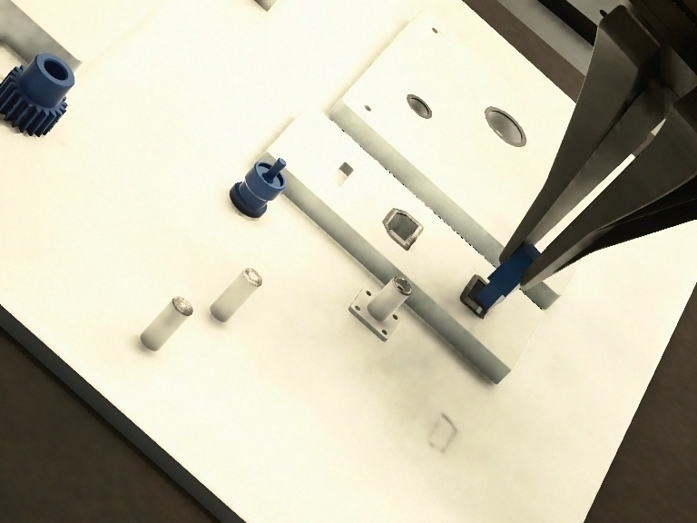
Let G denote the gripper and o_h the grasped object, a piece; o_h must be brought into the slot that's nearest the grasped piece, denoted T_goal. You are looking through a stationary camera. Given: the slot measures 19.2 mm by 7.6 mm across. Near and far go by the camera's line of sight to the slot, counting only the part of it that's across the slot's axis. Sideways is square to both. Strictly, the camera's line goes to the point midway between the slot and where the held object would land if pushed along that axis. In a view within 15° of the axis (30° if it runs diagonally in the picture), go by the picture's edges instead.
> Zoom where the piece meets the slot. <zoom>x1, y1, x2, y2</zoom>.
<zoom>440, 240, 560, 360</zoom>
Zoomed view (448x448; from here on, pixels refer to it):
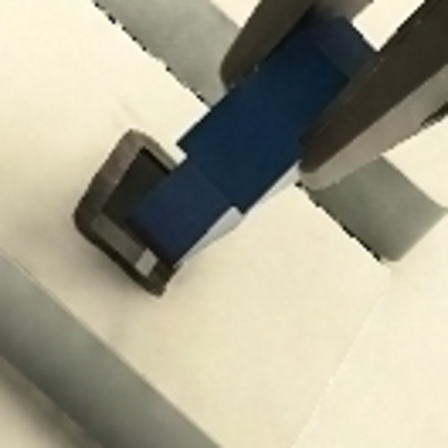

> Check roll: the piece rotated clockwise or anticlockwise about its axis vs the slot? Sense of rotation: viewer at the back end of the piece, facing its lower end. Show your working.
Across its lower end, its midline runs from (157, 200) to (203, 248)
Matched to the slot, that would run from (155, 202) to (205, 246)
So it's rolled about 12° clockwise
=> clockwise

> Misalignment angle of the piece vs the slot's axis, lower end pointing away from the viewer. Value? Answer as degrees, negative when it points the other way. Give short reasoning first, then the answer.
Lower end at (180, 224)
20 mm back along its center line: (313, 87)
If it were straight, that would be at (310, 93)
The difference has a component of 6.9 px away from the viewer
At about 4.88 px/mm, that's 6.9 / 4.88 = 1.4 mm
Its back end leans asin(1.4 / 20) = 4° that way, so its lower end points toward the viewer
=> -4

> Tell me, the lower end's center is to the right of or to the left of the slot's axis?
right

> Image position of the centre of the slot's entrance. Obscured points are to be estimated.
(144, 211)

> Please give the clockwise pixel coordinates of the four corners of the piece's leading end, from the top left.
(122, 221), (191, 178), (237, 227), (169, 271)

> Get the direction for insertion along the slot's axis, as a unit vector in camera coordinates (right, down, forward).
[-0.59, 0.63, 0.51]

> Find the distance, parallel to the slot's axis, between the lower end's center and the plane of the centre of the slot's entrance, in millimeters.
2.2 mm

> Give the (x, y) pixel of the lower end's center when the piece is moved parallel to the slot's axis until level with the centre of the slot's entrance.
(166, 238)

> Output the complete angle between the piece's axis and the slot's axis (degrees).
4 degrees
